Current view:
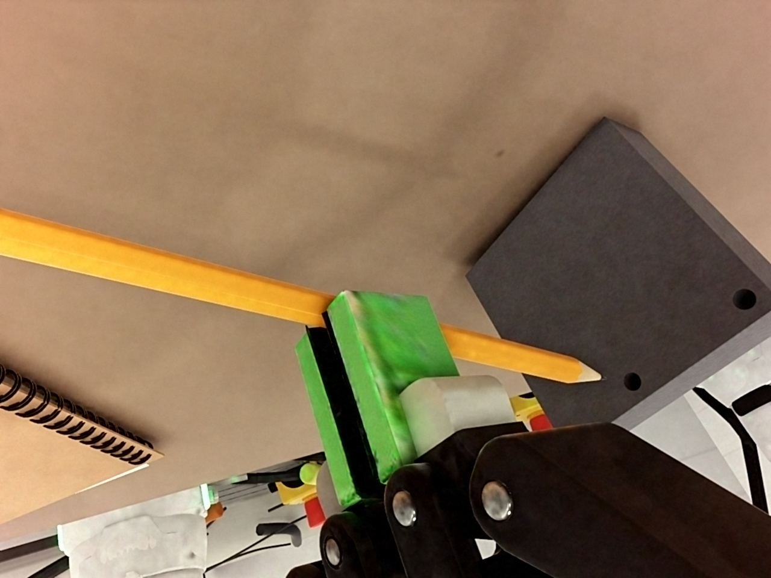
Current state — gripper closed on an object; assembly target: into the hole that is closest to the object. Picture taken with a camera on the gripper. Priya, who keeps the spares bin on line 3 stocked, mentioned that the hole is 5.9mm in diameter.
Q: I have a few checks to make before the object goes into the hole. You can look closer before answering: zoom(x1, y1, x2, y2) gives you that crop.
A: zoom(520, 290, 710, 480)
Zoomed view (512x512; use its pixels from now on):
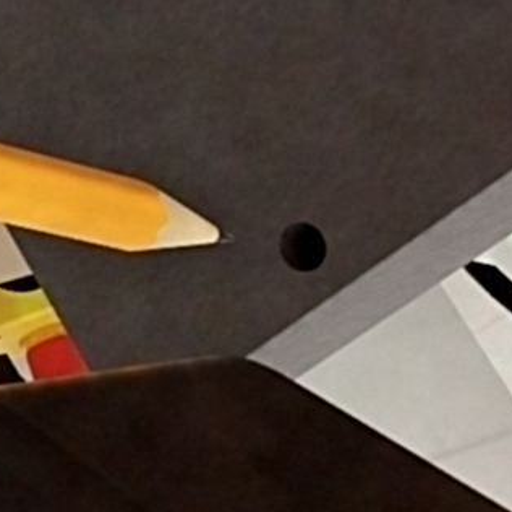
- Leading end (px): (235, 239)
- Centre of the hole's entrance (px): (302, 247)
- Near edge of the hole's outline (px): (325, 245)
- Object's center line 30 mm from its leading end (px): (43, 192)
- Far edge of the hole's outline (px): (279, 248)
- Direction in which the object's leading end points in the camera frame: [0.84, 0.24, 0.49]
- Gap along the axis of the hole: 2.11 cm
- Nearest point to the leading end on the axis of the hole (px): (203, 253)
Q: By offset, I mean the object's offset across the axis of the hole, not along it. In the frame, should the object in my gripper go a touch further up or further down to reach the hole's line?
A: down
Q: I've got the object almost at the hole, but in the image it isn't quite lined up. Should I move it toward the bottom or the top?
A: bottom
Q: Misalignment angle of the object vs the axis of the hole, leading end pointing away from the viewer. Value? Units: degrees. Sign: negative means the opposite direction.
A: -5
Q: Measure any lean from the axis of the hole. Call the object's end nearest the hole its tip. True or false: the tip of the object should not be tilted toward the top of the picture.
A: False
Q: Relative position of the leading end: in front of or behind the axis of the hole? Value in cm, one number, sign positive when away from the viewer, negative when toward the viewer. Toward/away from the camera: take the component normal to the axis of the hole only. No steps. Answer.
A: -0.41
